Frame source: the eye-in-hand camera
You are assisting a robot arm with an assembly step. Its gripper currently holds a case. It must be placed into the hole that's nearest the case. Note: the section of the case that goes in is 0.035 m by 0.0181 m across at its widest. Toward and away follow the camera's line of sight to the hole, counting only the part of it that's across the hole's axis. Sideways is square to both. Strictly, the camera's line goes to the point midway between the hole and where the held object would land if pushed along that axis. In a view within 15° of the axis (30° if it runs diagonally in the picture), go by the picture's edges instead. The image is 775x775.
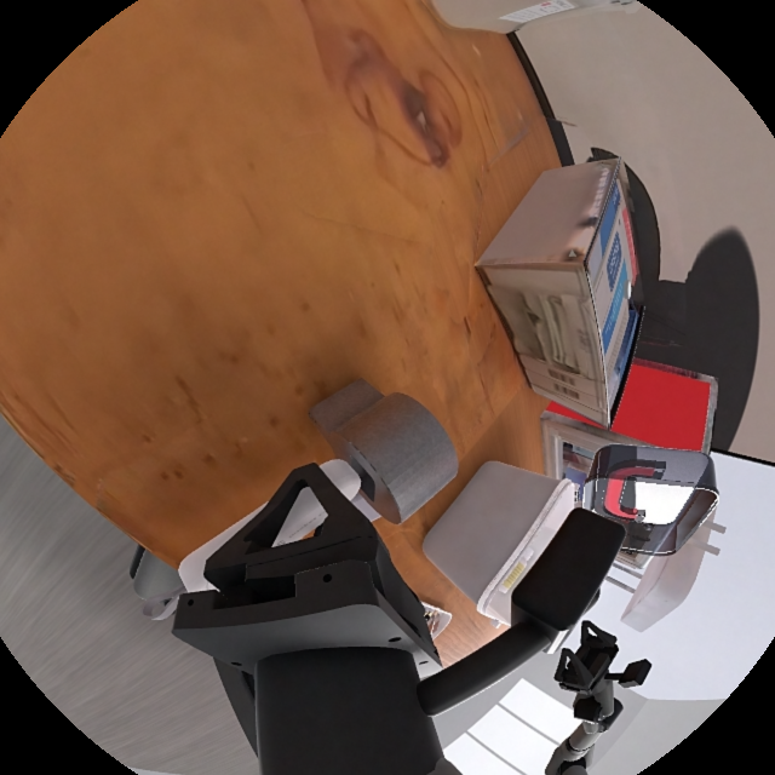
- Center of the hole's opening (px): (362, 480)
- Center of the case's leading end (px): (354, 471)
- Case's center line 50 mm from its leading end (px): (283, 522)
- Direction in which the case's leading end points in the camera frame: [0.74, -0.49, 0.46]
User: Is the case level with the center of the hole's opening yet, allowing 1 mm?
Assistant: Yes
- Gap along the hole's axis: 0 mm
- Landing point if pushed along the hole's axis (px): (354, 471)
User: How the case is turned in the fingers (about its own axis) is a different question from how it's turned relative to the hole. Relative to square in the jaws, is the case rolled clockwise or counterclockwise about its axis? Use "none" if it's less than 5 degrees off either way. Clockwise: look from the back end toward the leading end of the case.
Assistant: Clockwise
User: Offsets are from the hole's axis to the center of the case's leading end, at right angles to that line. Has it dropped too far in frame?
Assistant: No
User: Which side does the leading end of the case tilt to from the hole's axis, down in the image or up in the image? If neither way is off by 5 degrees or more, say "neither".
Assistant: neither
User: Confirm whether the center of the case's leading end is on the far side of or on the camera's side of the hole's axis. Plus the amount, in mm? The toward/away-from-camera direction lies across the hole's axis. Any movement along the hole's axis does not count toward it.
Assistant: Can't tell exactly from this view: somewhere between 5 mm to the camera's side and 8 mm to the far side. A closer look or another angle would help.
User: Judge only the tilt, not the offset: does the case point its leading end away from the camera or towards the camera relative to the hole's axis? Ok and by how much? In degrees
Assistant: Away, 1 degree
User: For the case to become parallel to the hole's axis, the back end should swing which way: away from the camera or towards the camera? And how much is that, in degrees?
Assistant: Away, 1 degree
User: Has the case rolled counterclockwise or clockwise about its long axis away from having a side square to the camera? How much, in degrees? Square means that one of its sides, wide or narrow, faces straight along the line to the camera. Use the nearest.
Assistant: Counterclockwise, 21 degrees
